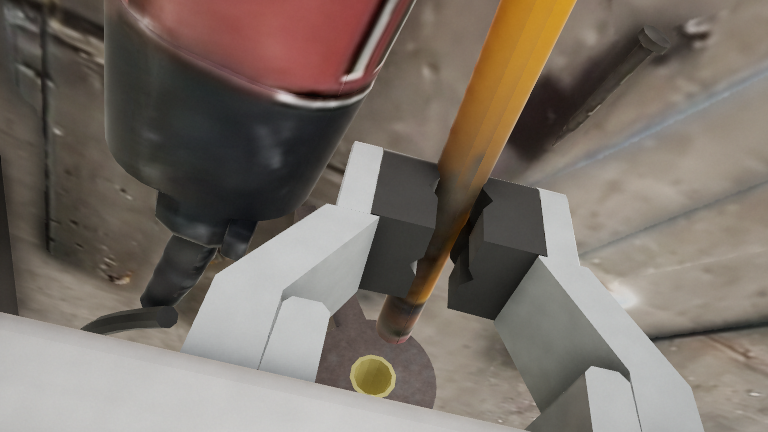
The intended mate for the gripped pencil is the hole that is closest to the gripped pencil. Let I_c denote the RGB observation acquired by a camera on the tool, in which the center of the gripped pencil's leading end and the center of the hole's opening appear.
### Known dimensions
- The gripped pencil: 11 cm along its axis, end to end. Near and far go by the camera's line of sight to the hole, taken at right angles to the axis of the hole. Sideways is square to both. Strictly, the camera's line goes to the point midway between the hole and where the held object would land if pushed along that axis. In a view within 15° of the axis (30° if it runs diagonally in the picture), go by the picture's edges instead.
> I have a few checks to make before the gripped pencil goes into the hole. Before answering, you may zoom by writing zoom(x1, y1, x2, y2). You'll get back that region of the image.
zoom(280, 192, 520, 432)
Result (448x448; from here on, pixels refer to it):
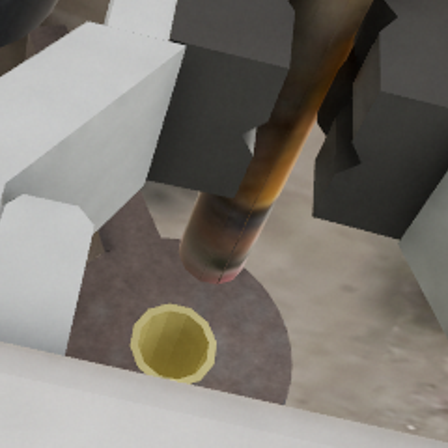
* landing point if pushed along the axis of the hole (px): (163, 369)
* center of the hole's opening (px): (173, 344)
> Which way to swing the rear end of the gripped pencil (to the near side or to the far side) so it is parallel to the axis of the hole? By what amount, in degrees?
0°
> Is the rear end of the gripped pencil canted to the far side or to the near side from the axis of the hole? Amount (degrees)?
0°
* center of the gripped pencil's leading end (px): (208, 261)
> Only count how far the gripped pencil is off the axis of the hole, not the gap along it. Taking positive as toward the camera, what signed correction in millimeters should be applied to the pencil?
-4.4 mm
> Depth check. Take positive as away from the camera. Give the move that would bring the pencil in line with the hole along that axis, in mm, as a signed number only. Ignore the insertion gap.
+4.4
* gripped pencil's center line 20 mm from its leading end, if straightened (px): (246, 170)
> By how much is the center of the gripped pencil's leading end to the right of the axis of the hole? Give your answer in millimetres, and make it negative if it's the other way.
0.0
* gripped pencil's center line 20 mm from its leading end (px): (247, 171)
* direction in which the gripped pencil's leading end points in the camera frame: [-0.21, 0.65, 0.73]
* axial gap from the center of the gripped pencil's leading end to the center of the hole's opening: 32.1 mm
